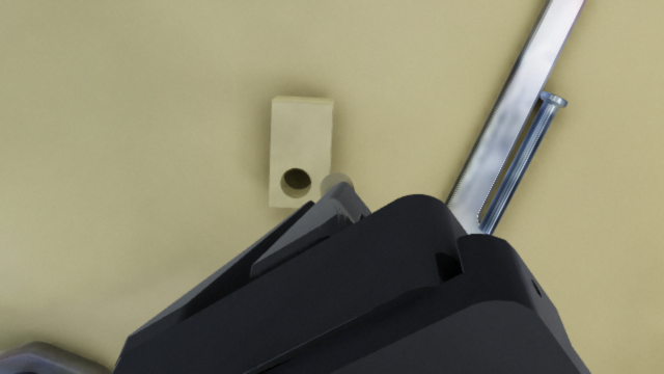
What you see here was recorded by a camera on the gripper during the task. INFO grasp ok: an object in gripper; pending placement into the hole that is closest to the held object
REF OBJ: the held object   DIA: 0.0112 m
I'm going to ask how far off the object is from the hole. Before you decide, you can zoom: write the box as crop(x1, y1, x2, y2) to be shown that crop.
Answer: crop(220, 70, 410, 260)
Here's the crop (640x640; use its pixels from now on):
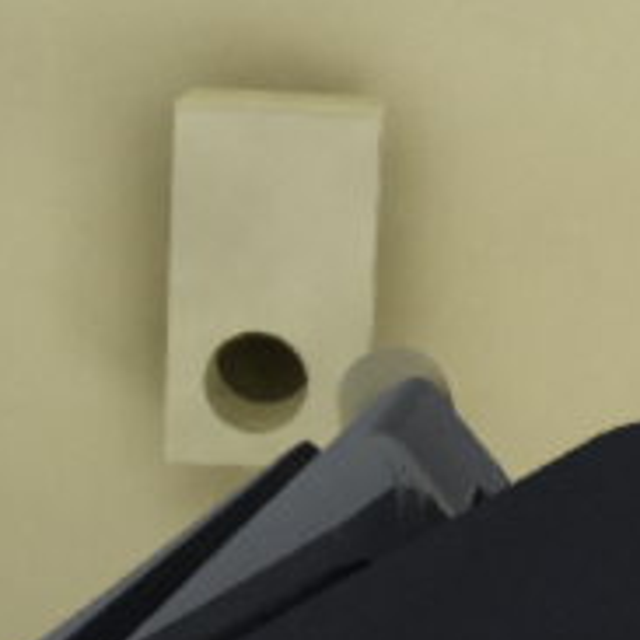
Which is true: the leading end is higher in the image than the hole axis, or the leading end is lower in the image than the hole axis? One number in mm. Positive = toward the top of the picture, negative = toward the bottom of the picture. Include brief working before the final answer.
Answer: Leading end at [392, 396], hole at [255, 383]
Gap along the axis ≈ 28.8 mm
Pushed straight in, it lands at [394, 338]
Its miss has a component of 44.8 px toward the top of the picture
Scale that way ≈ 8.68 px/mm
Offset = 44.8 / 8.68 = 5.2 mm
Answer: 5.2
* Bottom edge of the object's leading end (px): [391, 446]
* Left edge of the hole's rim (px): [203, 382]
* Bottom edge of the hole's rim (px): [256, 433]
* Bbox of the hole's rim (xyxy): [203, 332, 307, 433]
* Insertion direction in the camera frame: [0.02, -0.23, 0.97]
